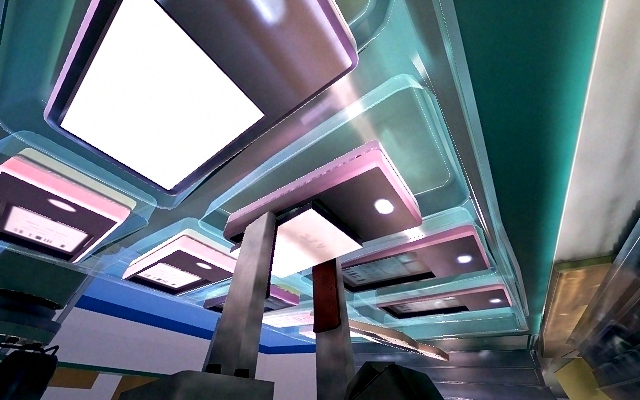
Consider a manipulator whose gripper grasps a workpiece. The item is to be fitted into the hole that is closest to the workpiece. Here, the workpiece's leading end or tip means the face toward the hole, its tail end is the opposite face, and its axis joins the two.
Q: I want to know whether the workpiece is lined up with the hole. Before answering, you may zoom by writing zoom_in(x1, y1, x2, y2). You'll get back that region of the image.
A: zoom_in(190, 100, 440, 350)
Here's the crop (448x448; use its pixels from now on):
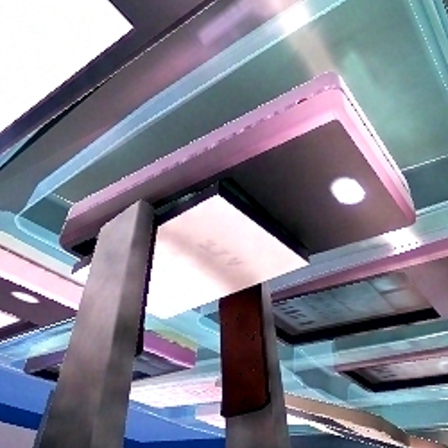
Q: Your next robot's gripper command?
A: Twist the workpiece 5 deg clockwise, as seen from its tail end. Then push it straight in.
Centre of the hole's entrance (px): (186, 249)
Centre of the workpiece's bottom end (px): (186, 257)
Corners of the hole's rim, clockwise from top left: (67, 247), (231, 174), (311, 250), (157, 297)
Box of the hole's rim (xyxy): [67, 174, 311, 297]
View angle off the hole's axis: 59 deg
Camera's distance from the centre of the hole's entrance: 14.0 cm
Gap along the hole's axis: 3.3 mm
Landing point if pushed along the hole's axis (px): (187, 249)
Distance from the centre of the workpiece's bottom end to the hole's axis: 0.5 mm
